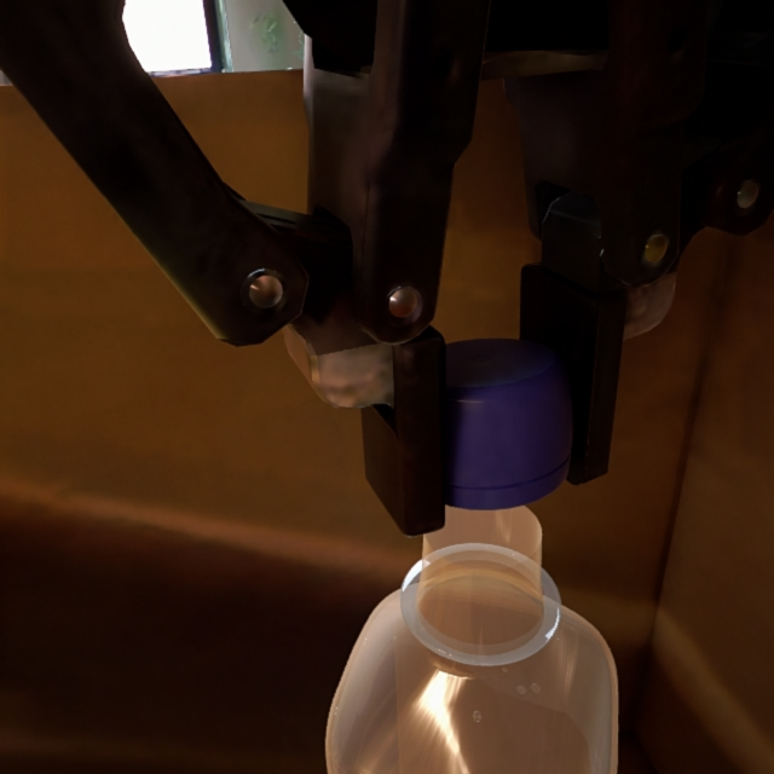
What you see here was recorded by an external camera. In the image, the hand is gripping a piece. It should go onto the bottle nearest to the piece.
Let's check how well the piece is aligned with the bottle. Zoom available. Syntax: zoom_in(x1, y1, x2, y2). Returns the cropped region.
zoom_in(270, 310, 630, 670)
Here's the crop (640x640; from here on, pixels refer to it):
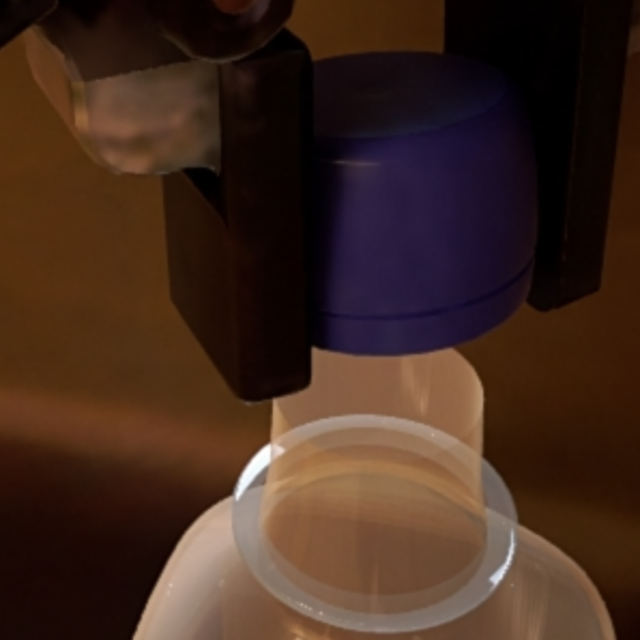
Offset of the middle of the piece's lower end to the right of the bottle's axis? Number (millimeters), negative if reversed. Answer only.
+0.7
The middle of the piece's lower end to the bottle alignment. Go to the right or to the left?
left
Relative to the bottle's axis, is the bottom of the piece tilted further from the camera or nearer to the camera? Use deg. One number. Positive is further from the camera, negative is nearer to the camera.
-7
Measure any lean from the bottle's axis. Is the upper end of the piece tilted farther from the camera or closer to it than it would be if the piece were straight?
farther
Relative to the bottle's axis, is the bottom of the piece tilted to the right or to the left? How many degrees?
right, 5°
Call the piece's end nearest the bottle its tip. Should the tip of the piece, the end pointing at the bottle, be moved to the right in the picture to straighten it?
No
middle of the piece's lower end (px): [388, 286]
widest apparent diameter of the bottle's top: 211 px
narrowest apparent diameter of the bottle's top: 137 px
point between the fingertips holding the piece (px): [382, 307]
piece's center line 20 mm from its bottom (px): [376, 107]
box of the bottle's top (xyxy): [274, 325, 484, 461]
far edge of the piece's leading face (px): [391, 225]
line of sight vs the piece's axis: 62°
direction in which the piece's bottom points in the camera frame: [0.11, 0.93, 0.36]
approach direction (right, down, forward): [0.04, 0.88, 0.48]
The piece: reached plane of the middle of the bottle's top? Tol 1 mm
no
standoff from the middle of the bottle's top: 13.9 mm
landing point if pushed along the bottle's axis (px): [384, 390]
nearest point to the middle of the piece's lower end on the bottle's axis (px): [381, 284]
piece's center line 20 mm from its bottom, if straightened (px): [395, 117]
